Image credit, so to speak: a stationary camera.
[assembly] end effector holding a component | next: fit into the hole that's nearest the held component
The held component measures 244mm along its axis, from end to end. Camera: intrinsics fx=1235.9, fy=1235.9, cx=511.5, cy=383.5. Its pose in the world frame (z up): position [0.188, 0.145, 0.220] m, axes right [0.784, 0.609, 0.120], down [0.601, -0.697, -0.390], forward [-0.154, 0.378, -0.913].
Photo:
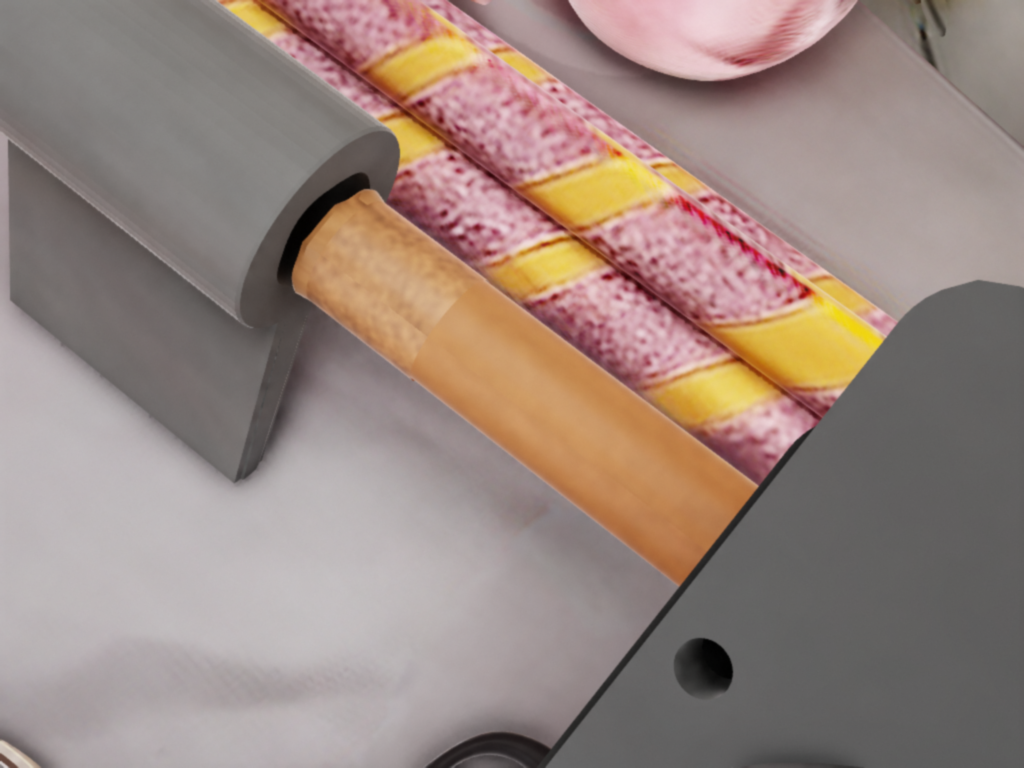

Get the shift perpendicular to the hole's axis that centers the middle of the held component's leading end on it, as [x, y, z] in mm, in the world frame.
[0.0, -0.7, 2.1]
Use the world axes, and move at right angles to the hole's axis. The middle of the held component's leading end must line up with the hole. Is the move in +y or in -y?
-y
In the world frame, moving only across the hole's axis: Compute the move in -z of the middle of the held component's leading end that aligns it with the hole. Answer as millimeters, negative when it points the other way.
-2.1
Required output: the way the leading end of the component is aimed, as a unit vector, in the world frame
[-1.00, 0.01, -0.01]
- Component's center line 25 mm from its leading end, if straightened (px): (462, 339)
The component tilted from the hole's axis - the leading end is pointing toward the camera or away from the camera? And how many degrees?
1° away
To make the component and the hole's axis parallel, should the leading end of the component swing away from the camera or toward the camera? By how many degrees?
1° toward
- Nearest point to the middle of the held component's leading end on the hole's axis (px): (326, 234)
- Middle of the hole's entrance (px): (323, 231)
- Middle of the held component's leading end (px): (329, 238)
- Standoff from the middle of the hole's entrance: 0.6 mm
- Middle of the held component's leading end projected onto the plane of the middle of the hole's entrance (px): (326, 236)
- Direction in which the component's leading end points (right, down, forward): [-0.78, -0.60, 0.17]
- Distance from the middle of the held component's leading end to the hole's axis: 2.3 mm
